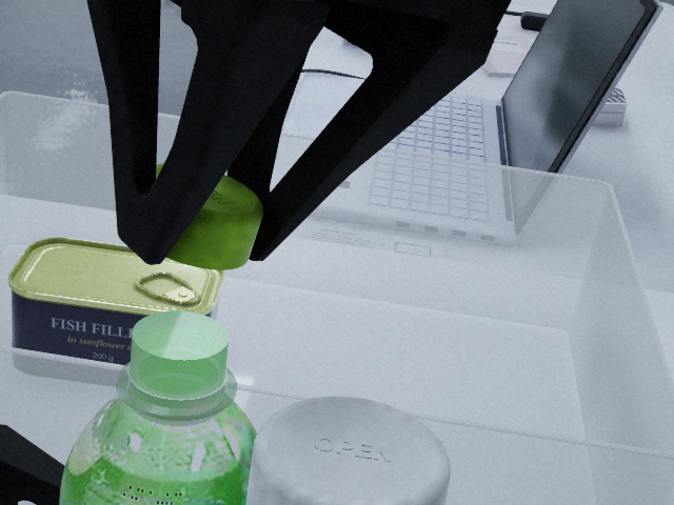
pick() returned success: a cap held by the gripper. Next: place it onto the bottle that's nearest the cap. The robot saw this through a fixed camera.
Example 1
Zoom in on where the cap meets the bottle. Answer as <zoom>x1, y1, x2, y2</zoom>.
<zoom>0, 110, 340, 450</zoom>
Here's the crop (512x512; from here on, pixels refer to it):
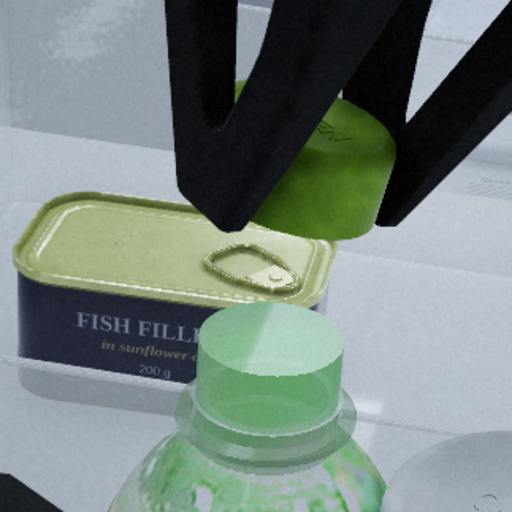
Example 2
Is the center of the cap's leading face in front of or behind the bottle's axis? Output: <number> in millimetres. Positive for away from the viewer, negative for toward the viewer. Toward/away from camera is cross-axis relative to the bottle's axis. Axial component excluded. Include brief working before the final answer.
Leading end at (284, 193), bottle at (272, 337)
Gap along the axis ≈ 35.8 mm
Pushed straight on, it lands at (269, 383)
Its miss has a component of 46.4 px toward the viewer
Scale that way ≈ 2.98 px/mm
Offset = 46.4 / 2.98 = 15.6 mm
Answer: -15.6
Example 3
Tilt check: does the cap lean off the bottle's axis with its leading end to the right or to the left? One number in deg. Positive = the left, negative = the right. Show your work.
Leading end at (284, 193)
10 mm back along its center line: (303, 138)
If it were straight, that would be at (289, 136)
The difference has a component of 13.9 px to the right
At about 6.37 px/mm, that's 13.9 / 6.37 = 2.2 mm
Its top leans asin(2.2 / 10) = 13° that way, so its leading end points to the left
Answer: 13
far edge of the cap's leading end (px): (286, 157)
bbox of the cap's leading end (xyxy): [193, 149, 374, 240]
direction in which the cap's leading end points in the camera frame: [-0.33, 0.87, 0.36]
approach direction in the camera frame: [-0.12, 0.89, 0.43]
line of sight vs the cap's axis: 67°
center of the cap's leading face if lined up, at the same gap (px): (286, 153)
